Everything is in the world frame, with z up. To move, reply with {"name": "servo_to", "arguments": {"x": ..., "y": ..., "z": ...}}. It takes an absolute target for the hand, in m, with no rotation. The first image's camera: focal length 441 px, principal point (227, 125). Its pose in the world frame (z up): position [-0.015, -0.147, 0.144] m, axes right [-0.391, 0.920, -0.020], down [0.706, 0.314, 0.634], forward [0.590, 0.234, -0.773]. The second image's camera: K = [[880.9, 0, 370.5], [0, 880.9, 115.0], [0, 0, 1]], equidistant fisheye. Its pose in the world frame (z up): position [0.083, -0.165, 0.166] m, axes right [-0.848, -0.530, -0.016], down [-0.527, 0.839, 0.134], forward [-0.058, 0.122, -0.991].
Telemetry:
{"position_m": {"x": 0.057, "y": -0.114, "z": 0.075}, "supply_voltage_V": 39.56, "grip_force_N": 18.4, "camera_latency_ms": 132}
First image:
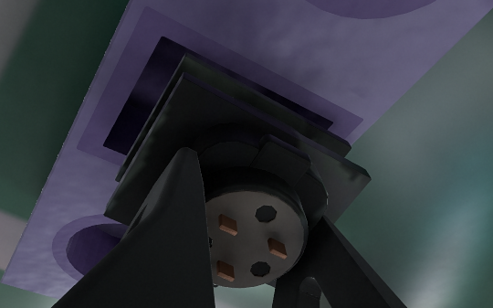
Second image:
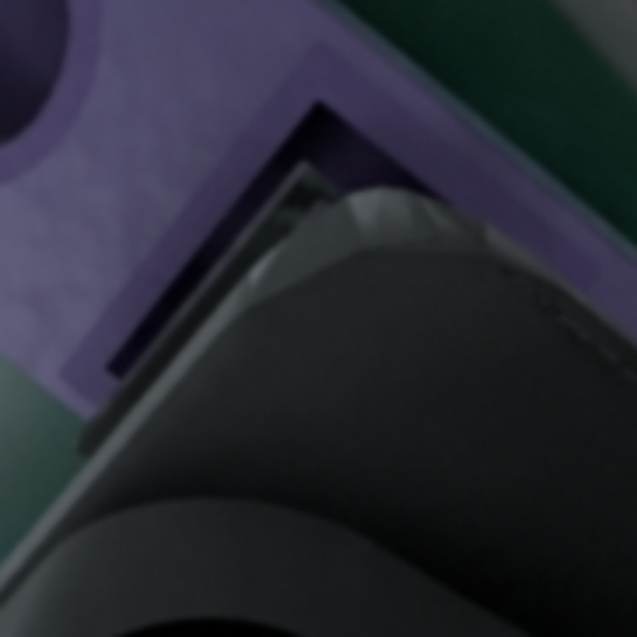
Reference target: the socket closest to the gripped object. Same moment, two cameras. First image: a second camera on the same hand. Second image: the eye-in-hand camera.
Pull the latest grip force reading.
18.4 N
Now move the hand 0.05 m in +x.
{"name": "servo_to", "arguments": {"x": 0.107, "y": -0.114, "z": 0.075}}
